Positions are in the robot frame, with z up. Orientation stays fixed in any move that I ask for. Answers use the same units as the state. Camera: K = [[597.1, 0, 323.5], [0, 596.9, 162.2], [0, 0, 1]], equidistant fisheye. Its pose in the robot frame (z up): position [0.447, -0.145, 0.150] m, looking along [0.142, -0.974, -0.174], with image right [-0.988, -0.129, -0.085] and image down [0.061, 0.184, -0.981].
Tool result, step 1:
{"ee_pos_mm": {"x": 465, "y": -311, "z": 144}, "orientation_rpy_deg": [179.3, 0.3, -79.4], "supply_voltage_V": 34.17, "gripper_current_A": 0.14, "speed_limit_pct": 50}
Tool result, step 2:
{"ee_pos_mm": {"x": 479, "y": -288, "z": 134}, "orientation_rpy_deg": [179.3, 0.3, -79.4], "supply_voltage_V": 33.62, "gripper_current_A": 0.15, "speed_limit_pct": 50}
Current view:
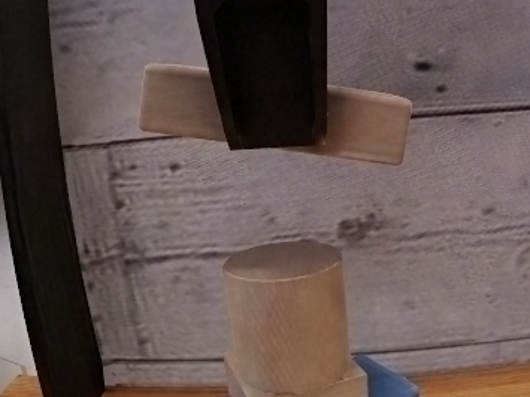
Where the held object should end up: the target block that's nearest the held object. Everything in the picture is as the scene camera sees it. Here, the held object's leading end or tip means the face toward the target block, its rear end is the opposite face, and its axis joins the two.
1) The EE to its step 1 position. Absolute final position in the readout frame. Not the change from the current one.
{"x": 465, "y": -311, "z": 144}
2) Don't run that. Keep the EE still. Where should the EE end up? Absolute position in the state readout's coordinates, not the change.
{"x": 479, "y": -288, "z": 134}
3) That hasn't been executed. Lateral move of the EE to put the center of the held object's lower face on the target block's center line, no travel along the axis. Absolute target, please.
{"x": 477, "y": -279, "z": 134}
